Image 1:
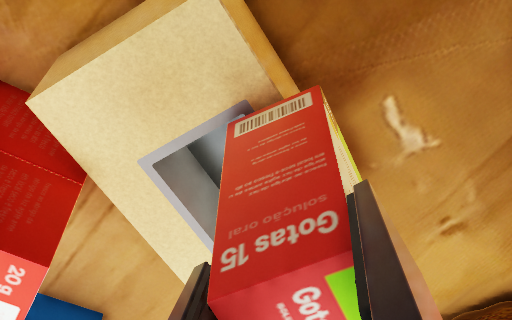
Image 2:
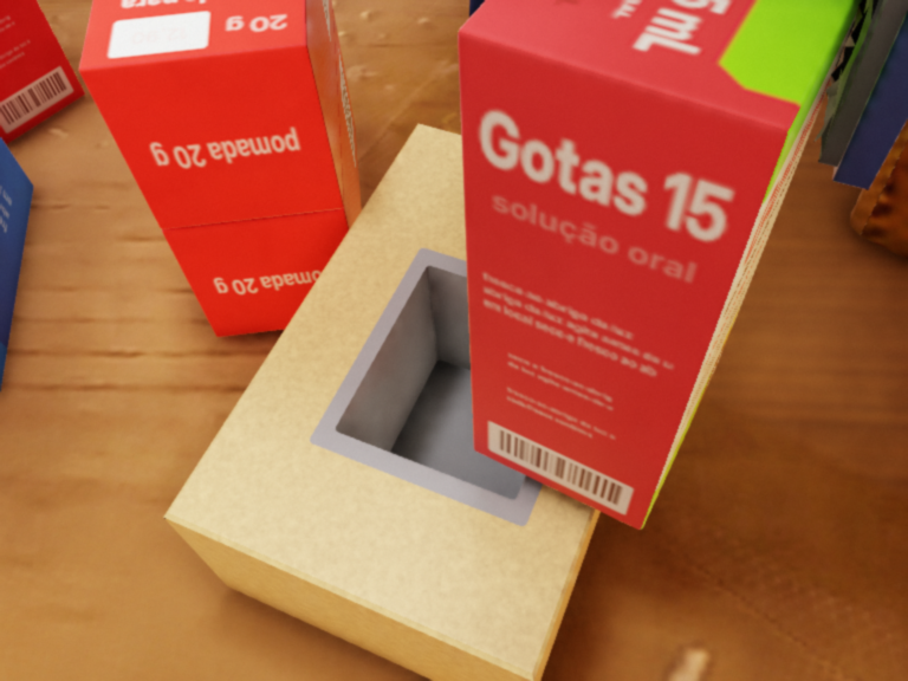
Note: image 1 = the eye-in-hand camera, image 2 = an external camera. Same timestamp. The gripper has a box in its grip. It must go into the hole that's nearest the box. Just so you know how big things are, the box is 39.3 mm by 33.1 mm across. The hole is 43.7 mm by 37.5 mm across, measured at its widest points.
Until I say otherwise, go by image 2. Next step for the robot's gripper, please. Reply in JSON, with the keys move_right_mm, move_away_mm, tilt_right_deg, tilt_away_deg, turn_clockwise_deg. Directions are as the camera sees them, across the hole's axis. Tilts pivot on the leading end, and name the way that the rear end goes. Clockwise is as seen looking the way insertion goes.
{"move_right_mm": -25.9, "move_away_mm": 6.9, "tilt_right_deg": 0, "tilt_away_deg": -3, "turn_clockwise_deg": -6}
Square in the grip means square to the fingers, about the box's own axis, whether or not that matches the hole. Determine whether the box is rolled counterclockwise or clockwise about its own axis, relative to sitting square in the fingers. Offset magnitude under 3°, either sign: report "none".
Clockwise
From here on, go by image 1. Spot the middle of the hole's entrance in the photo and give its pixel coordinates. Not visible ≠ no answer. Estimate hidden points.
[230, 185]
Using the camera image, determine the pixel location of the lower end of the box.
[296, 152]
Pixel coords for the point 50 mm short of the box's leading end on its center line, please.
[305, 238]
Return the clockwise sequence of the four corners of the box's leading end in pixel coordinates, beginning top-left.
[226, 123], [319, 83], [362, 179], [275, 213]
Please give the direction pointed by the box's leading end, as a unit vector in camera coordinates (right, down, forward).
[0.01, -0.47, 0.88]
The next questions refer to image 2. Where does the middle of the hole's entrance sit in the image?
[467, 371]
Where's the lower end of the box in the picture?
[598, 407]
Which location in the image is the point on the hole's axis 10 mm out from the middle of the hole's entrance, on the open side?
[465, 344]
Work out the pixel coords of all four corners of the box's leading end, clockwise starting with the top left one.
[563, 303], [717, 365], [640, 532], [472, 451]
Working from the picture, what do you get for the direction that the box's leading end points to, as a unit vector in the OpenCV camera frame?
[0.04, 0.58, 0.81]
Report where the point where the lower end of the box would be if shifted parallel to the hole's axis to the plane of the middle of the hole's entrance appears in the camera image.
[597, 412]
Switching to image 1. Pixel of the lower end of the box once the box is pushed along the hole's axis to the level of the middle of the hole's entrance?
[295, 148]
